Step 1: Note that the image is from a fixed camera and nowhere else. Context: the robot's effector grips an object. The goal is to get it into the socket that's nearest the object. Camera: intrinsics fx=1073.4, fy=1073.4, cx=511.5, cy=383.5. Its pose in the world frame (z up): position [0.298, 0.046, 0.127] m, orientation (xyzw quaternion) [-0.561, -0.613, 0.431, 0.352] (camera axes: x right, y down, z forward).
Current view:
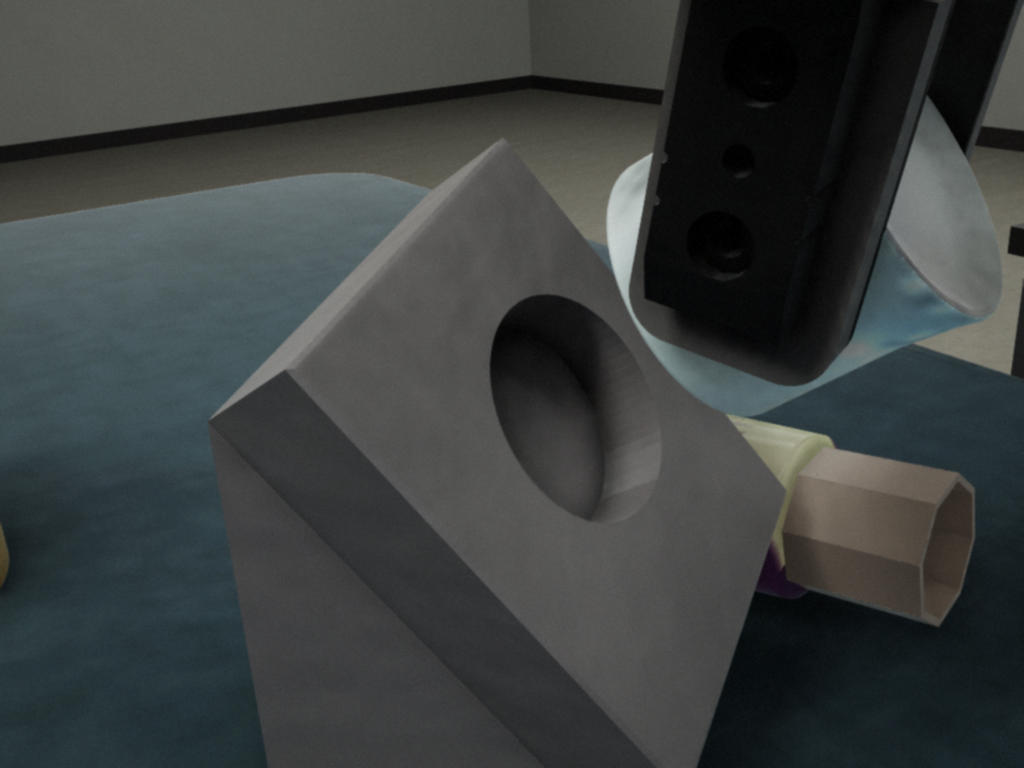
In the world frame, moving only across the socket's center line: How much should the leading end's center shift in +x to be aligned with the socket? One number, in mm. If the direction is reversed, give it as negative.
-4.6
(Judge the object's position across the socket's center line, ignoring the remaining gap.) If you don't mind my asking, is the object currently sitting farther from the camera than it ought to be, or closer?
closer
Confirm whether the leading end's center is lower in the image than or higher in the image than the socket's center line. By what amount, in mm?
higher, 7.3 mm
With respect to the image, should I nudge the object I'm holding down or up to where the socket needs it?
down
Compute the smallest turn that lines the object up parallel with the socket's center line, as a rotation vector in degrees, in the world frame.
[-1, 1, 0]
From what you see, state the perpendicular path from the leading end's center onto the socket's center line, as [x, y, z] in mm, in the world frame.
[-4.6, 7.2, -6.6]
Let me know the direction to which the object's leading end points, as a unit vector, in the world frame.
[-0.38, -0.75, -0.55]
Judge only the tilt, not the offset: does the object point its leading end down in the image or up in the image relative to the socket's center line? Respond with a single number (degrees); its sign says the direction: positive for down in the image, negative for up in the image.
1
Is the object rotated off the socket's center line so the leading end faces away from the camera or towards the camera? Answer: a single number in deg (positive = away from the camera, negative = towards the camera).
-1
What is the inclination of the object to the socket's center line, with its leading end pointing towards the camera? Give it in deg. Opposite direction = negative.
1
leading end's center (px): (700, 287)
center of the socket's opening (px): (581, 405)
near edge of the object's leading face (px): (628, 318)
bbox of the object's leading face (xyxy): [603, 163, 785, 417]
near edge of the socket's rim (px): (508, 443)
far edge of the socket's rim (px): (643, 373)
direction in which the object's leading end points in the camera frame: [-0.67, 0.36, 0.66]
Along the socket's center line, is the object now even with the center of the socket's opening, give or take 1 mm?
no
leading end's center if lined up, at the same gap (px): (754, 324)
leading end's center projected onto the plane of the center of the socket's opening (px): (528, 376)
